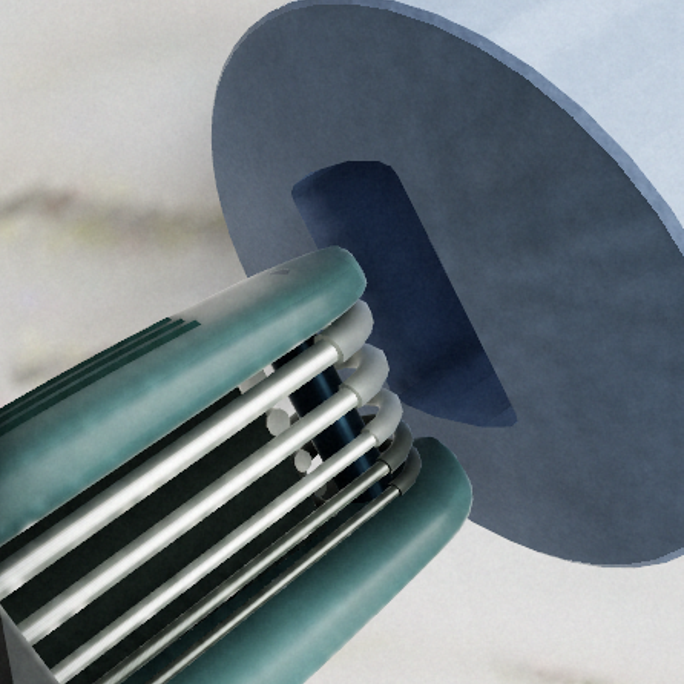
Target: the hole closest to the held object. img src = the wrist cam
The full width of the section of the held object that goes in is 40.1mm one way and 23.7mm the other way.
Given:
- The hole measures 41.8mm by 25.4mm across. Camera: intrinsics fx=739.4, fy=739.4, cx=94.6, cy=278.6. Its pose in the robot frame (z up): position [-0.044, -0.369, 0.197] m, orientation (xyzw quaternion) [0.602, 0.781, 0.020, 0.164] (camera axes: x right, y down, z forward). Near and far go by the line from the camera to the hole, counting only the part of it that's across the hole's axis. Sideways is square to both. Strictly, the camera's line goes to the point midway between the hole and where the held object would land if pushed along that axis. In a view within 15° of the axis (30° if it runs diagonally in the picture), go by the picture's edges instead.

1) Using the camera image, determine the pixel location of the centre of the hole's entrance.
(393, 296)
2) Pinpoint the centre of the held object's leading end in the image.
(393, 361)
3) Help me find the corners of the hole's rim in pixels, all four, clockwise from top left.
(282, 180), (385, 149), (527, 437), (400, 408)
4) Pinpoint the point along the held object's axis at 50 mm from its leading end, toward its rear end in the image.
(64, 592)
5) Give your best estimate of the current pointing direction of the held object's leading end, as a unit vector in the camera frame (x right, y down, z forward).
[0.84, -0.50, 0.22]
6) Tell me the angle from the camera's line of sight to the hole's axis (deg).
59 degrees
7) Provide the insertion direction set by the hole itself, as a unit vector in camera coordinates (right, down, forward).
[0.84, -0.49, 0.23]
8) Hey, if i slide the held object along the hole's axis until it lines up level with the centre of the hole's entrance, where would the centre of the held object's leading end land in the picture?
(450, 322)
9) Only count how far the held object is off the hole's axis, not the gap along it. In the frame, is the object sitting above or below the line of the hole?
Below
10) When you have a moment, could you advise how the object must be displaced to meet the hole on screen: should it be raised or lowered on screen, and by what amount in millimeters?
Raised, 7.0 mm
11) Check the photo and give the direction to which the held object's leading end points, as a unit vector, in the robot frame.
[-0.59, 0.62, -0.52]
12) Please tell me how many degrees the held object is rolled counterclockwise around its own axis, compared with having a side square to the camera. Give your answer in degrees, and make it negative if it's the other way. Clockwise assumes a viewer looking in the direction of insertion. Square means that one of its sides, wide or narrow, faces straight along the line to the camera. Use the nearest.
-25
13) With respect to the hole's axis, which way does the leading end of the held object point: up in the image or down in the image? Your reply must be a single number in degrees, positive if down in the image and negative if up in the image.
0
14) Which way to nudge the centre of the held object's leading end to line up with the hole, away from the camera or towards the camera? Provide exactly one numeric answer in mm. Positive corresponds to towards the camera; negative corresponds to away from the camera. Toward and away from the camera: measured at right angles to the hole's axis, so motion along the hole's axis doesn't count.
-6.8
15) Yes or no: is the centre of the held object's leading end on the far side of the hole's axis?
No
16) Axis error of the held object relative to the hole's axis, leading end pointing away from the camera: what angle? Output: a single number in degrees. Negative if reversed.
0
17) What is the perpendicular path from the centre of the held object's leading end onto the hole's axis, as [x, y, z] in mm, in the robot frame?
[0.2, -6.1, -7.6]
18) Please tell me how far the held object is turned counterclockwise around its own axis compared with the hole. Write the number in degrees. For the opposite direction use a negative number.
-1
